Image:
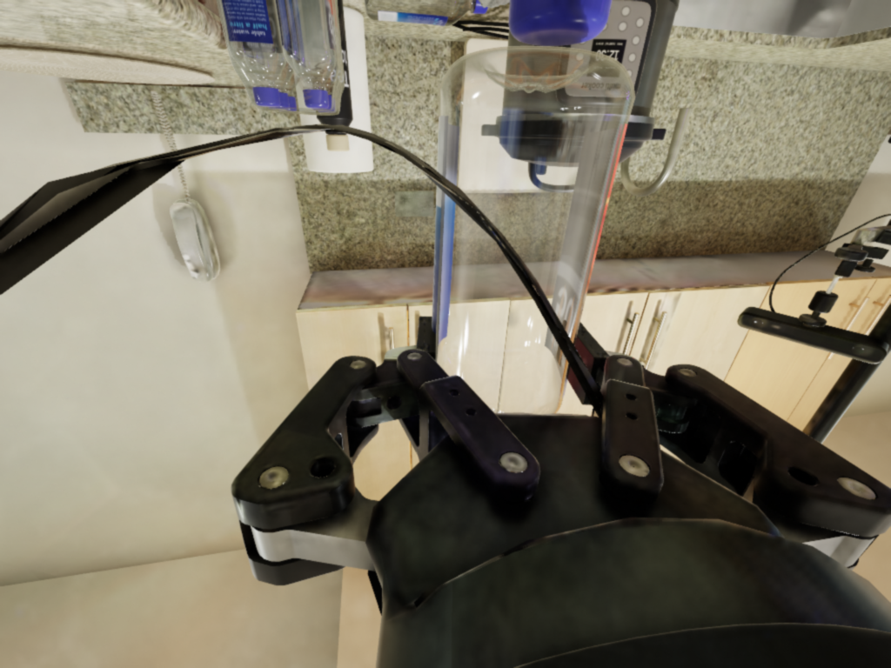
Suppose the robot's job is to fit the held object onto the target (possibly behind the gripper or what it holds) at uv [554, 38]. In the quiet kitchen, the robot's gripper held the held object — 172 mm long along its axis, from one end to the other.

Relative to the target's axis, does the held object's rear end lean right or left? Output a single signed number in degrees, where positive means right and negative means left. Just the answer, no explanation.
-1

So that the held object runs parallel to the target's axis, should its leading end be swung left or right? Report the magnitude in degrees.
Left, 1 degree

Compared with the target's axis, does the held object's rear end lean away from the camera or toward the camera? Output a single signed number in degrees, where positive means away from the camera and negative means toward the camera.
-3

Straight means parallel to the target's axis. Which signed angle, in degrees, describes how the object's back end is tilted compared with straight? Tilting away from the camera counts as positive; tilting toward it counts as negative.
-3°

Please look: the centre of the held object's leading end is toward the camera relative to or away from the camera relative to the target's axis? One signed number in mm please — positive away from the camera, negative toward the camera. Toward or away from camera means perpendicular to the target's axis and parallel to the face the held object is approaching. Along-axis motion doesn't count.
1

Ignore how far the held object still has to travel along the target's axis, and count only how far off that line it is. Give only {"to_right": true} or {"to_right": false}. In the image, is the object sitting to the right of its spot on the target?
{"to_right": false}

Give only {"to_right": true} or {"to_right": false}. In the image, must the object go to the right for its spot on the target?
{"to_right": true}

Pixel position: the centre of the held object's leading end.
(534, 63)

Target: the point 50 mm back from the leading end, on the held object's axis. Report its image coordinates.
(514, 217)

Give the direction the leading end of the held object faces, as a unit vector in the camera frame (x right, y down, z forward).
[0.05, -0.89, -0.45]

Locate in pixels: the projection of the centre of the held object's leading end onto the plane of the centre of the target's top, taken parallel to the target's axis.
(537, 39)
